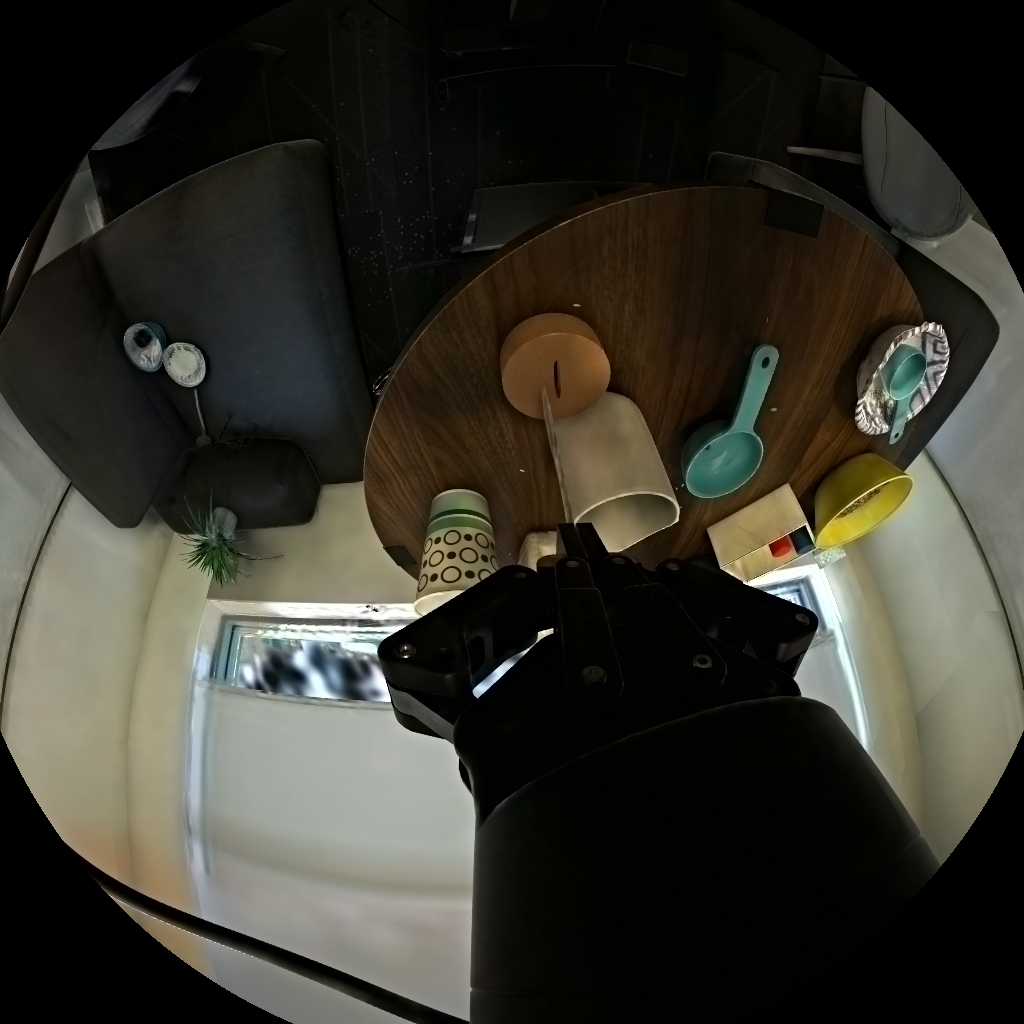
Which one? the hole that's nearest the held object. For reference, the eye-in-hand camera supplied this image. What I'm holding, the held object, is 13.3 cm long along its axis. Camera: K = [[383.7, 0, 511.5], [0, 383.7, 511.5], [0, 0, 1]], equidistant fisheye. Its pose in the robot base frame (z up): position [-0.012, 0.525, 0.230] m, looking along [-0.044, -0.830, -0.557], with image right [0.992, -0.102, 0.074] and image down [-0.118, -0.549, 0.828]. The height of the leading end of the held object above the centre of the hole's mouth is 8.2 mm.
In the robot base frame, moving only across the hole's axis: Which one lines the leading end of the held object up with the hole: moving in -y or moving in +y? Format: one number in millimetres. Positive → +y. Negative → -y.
14.4
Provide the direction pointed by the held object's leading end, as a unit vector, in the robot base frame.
[0.01, -0.17, -0.99]
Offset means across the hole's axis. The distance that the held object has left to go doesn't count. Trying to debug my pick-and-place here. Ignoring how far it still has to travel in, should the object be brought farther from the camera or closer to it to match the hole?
Closer
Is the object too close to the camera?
No.
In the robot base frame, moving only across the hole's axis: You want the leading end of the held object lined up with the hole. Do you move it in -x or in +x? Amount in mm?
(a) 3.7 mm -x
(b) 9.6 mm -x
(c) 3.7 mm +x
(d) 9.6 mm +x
d
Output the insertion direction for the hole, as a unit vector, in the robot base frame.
[0.00, 0.00, -1.00]
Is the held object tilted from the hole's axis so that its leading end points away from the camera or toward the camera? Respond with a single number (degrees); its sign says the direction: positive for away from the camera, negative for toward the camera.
9.8
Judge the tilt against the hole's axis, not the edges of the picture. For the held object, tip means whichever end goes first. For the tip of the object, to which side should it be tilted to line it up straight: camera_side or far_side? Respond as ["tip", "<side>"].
["tip", "camera_side"]
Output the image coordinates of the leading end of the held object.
x=545, y=406
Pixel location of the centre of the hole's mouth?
x=557, y=380
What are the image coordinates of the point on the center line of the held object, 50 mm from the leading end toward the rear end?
x=555, y=451
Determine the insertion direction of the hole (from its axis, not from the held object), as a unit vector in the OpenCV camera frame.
[-0.07, -0.83, 0.56]
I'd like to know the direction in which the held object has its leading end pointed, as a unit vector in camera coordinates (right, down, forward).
[-0.05, -0.72, 0.69]
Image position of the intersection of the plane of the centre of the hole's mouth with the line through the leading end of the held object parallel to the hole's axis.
x=543, y=398
